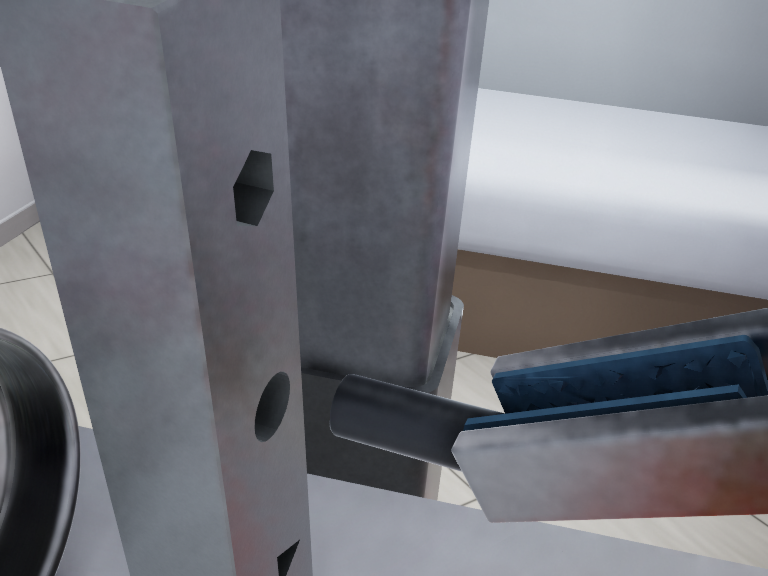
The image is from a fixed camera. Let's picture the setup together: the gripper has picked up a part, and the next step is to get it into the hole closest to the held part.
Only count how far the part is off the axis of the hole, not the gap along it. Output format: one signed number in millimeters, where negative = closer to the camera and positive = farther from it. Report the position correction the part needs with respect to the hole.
-1.2
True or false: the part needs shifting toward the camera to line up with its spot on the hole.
True
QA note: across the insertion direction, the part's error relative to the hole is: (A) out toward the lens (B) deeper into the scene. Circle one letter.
B
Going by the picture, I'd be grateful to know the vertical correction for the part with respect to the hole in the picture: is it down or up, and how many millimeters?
Down, 5.1 mm
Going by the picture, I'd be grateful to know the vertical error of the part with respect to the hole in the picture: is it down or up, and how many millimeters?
Up, 5.1 mm
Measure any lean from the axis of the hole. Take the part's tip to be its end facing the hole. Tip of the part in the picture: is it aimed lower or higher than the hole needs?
lower
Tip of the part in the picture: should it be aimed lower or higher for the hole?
higher
